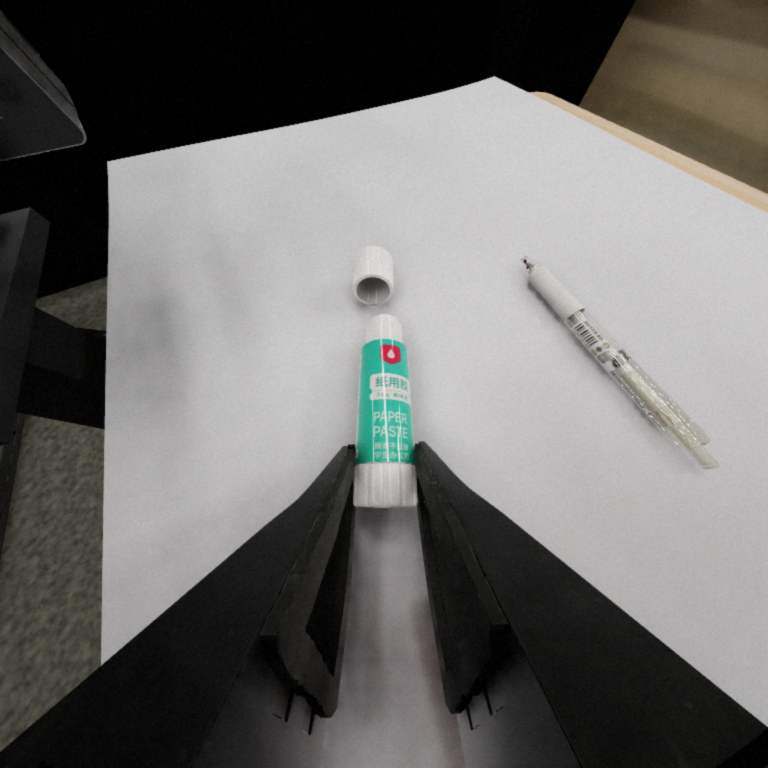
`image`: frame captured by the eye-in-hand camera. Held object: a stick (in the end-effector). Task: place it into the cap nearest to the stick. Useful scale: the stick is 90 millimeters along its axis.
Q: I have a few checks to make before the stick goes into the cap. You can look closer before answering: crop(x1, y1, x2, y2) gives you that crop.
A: crop(260, 210, 520, 470)
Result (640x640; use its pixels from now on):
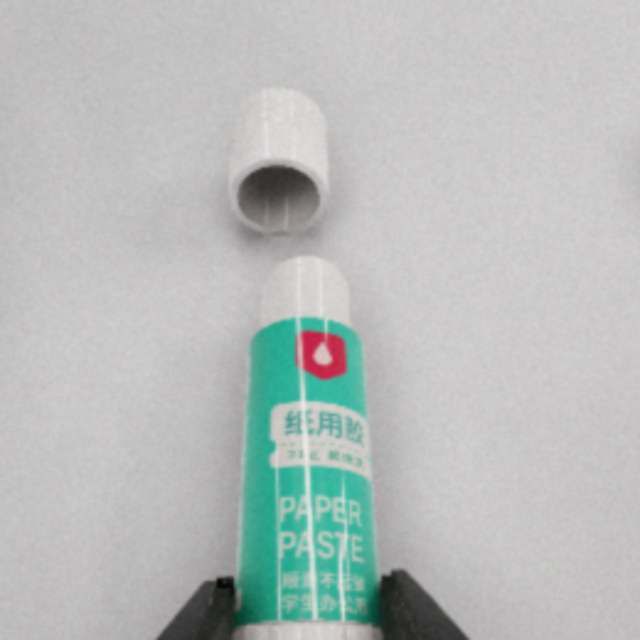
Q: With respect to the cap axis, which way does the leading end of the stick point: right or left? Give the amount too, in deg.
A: 0°
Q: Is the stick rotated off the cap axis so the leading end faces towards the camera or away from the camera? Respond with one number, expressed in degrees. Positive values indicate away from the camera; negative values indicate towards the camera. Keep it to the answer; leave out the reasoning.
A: 3
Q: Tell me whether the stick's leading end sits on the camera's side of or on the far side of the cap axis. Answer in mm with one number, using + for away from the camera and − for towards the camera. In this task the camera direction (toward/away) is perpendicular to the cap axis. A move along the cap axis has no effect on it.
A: -2.4
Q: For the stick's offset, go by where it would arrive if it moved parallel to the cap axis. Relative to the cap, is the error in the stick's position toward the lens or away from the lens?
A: Toward the lens
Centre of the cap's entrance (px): (278, 200)
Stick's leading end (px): (305, 283)
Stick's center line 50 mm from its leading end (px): (306, 489)
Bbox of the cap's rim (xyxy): [237, 165, 320, 230]
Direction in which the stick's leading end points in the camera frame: [-0.01, -0.89, 0.45]
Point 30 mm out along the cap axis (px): (277, 296)
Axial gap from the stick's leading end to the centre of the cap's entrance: 28.0 mm
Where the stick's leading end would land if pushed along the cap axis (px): (304, 193)
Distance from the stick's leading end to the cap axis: 6.9 mm
